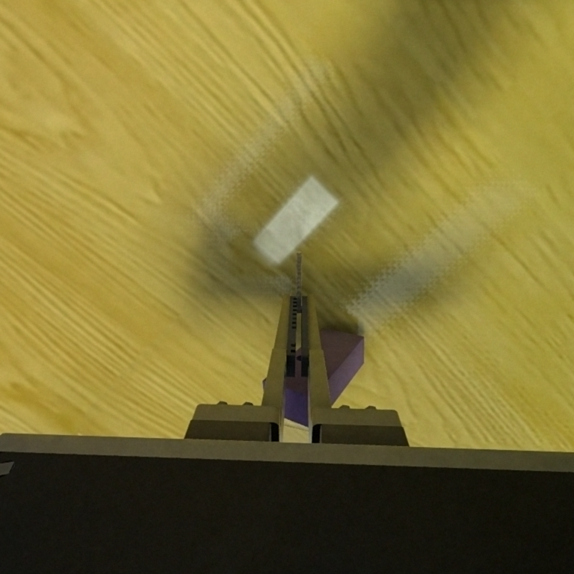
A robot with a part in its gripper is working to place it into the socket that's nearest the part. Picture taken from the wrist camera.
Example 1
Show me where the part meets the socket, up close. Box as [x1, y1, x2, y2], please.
[240, 250, 370, 380]
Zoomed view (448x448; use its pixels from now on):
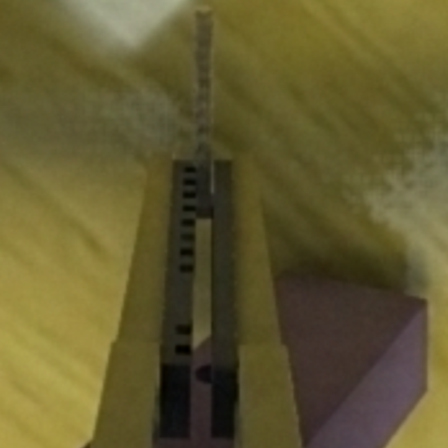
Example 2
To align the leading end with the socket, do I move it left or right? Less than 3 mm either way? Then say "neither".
neither
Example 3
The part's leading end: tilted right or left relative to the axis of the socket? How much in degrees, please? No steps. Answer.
4 degrees left
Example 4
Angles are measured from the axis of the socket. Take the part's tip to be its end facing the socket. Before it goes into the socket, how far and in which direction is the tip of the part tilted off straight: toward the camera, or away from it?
7° away from the camera
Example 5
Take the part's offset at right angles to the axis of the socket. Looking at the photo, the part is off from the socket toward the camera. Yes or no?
No
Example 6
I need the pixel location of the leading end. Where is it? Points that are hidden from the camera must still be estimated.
[201, 214]
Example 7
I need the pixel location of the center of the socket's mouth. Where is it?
[212, 373]
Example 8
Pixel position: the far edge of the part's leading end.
[201, 206]
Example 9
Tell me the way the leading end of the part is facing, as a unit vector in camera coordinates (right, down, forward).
[0.01, 0.90, 0.43]
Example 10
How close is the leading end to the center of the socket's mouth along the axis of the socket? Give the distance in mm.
28.0 mm
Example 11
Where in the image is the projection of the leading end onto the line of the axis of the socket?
[202, 222]
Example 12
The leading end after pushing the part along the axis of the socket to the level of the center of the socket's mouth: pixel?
[211, 362]
